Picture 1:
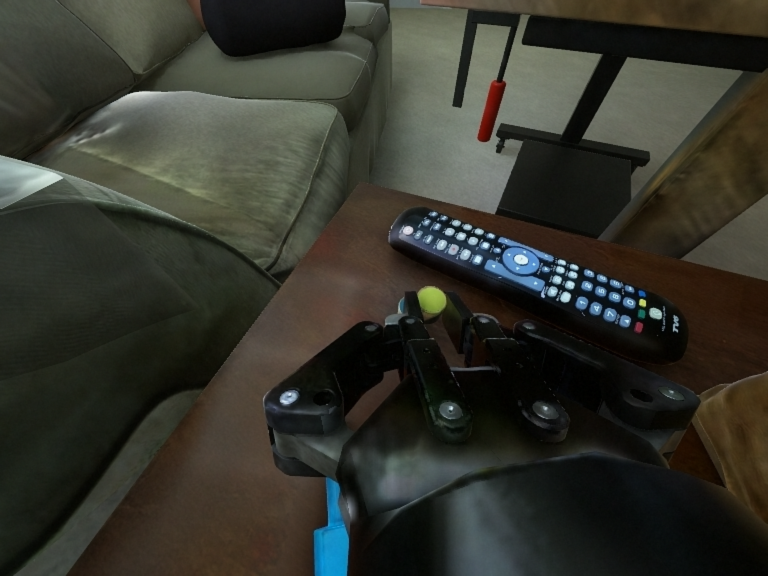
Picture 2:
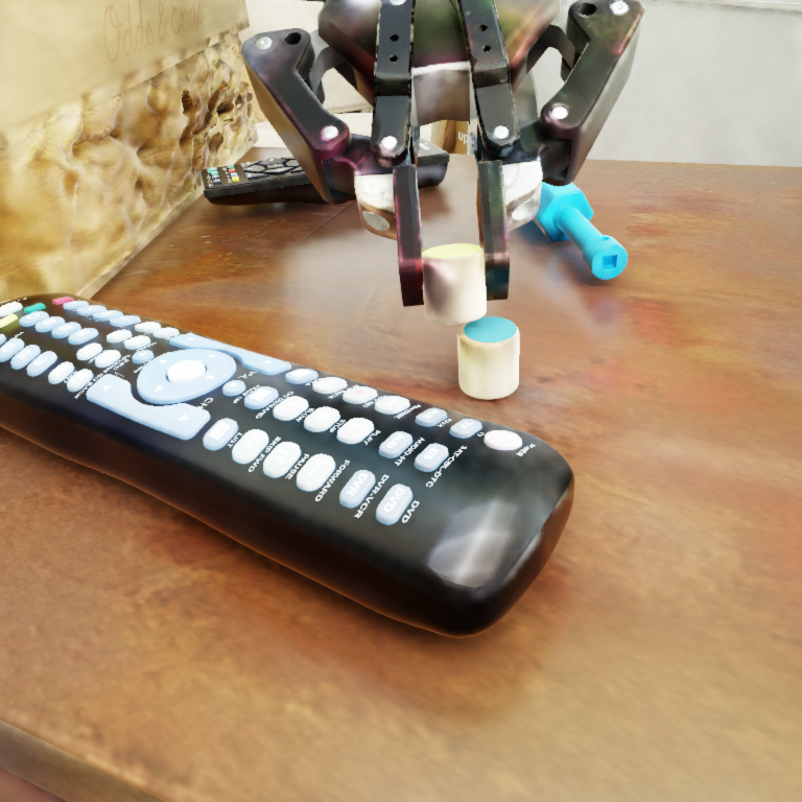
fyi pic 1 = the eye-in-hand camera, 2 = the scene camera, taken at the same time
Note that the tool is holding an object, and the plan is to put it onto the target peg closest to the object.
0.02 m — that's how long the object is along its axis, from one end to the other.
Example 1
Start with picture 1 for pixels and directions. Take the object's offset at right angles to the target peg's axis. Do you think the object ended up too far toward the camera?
Yes

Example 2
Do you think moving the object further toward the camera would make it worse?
Yes

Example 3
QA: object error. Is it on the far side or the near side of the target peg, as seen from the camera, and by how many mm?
Near side, 4 mm

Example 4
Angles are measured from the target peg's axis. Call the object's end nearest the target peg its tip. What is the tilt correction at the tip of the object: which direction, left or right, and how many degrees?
Right, 3°

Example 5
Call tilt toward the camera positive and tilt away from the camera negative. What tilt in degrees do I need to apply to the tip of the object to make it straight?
+8°

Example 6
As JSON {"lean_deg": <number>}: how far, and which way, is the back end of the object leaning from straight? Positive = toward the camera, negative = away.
{"lean_deg": 8}

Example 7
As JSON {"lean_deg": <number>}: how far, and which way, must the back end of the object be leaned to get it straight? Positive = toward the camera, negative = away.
{"lean_deg": -8}

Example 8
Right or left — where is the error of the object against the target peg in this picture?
Right

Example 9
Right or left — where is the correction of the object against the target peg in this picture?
Left

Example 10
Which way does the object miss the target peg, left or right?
right
